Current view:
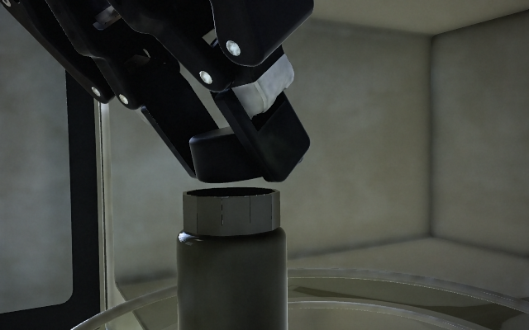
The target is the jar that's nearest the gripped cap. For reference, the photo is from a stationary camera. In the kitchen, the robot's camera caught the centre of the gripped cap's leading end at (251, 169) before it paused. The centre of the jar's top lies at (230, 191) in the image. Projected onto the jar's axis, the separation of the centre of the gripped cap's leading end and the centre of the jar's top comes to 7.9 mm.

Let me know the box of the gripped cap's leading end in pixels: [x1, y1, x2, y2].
[197, 156, 304, 184]
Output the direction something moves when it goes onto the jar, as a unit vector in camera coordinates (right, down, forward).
[0.02, 1.00, 0.05]
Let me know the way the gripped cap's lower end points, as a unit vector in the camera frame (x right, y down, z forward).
[0.18, 0.97, 0.17]
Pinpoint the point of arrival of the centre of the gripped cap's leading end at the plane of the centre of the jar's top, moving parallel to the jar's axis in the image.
(251, 189)
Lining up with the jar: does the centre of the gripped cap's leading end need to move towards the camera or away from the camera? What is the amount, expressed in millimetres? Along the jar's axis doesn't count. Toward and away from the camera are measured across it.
Unclear from this view: somewhere between 16 mm towards and 0 mm. A closer look or another angle would help.
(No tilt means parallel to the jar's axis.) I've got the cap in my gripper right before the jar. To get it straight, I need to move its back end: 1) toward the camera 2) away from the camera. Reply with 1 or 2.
2
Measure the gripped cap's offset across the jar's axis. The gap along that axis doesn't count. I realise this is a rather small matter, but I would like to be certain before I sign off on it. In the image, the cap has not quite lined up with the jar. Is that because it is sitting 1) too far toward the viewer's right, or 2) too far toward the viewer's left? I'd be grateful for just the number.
1
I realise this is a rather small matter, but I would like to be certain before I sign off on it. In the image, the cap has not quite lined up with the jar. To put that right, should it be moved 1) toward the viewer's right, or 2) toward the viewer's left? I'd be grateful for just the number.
2
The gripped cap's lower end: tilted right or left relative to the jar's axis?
right
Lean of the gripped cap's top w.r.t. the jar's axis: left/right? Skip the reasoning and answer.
left
